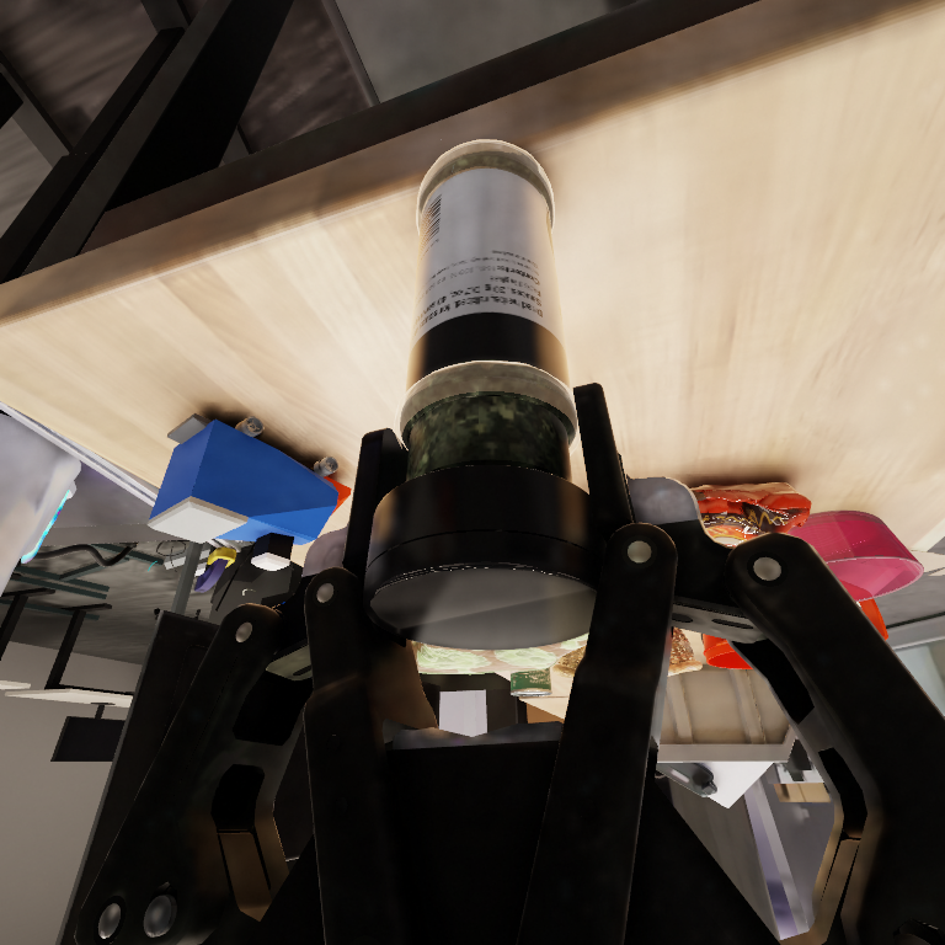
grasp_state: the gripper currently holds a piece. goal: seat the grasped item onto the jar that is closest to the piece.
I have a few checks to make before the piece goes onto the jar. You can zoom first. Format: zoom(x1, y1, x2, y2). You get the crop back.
zoom(330, 280, 720, 670)
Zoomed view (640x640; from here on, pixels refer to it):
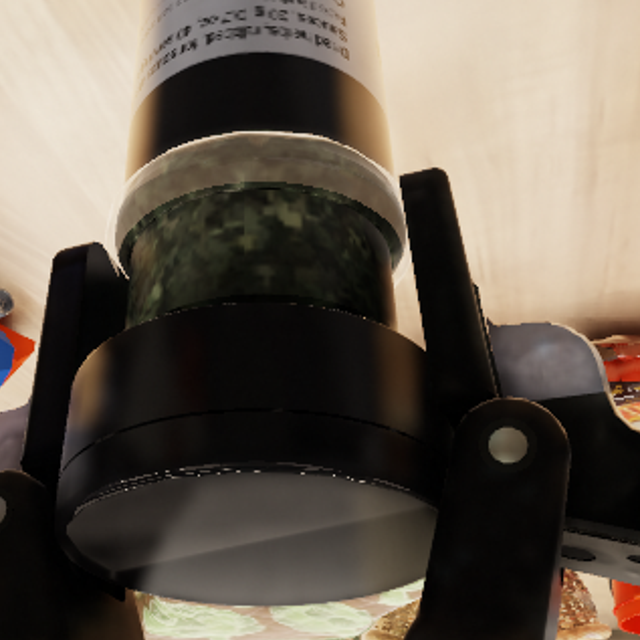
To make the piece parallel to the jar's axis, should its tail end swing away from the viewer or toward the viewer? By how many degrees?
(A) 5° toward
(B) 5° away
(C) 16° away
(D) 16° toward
B
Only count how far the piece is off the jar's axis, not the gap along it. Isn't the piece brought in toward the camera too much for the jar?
Yes
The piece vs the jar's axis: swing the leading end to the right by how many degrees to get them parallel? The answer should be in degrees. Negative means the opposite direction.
0
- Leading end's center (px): (258, 408)
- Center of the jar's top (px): (261, 365)
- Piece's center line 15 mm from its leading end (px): (258, 515)
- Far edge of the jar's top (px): (261, 420)
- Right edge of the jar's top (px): (400, 364)
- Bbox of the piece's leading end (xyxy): [72, 300, 446, 483]
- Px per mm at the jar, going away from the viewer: 3.0
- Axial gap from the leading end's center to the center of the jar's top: 11 mm
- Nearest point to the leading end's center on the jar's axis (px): (262, 432)
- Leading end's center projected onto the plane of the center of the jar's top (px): (257, 338)
